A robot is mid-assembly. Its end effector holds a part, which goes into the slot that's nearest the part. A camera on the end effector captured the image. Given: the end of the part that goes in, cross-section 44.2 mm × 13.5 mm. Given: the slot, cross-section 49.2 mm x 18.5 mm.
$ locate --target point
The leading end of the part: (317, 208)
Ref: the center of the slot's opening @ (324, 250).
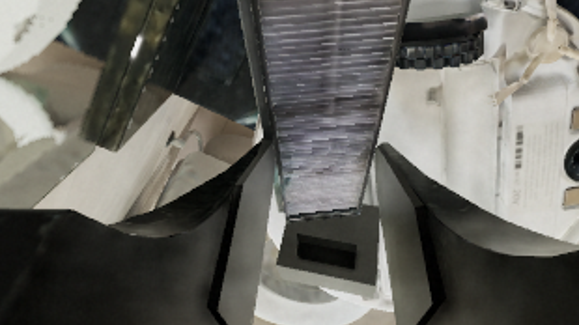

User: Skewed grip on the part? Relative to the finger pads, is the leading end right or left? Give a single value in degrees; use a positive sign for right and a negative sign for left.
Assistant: 0
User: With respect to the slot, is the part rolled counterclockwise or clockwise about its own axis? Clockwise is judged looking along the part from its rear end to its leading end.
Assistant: counterclockwise
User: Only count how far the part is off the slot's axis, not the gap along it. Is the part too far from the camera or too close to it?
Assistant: Too close to the camera, by 10.0 mm.
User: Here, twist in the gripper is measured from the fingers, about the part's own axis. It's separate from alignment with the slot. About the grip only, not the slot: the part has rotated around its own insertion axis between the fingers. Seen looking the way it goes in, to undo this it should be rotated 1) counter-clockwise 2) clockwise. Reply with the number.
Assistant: 2
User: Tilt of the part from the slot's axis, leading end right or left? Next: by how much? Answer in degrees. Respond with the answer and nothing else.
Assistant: left, 3 degrees
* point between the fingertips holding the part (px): (322, 138)
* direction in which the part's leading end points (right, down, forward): [0.04, 0.67, 0.74]
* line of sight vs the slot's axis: 17 degrees
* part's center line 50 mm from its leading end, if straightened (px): (311, 162)
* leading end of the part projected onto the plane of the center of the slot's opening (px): (324, 264)
